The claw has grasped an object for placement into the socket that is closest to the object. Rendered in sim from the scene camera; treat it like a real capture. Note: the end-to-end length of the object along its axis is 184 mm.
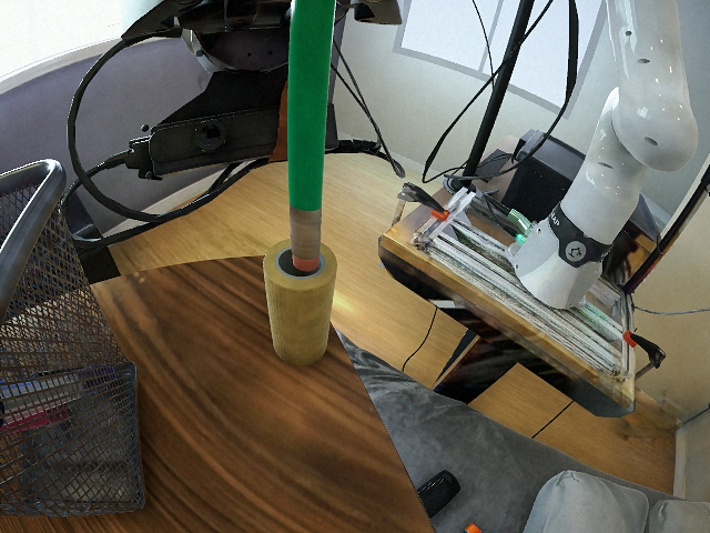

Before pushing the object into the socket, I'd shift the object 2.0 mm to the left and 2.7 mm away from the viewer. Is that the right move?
Yes. It's already straight, so go ahead.

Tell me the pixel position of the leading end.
[305, 264]

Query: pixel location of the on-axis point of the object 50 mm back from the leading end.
[309, 121]

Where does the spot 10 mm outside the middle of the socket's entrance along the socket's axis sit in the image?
[300, 239]

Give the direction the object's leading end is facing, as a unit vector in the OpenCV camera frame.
[-0.11, 0.70, 0.70]

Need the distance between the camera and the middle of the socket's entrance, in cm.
11.0 cm

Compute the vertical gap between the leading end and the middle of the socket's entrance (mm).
1.1 mm

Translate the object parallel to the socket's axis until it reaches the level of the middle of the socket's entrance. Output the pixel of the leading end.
[305, 267]

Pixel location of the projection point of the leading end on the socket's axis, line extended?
[300, 259]
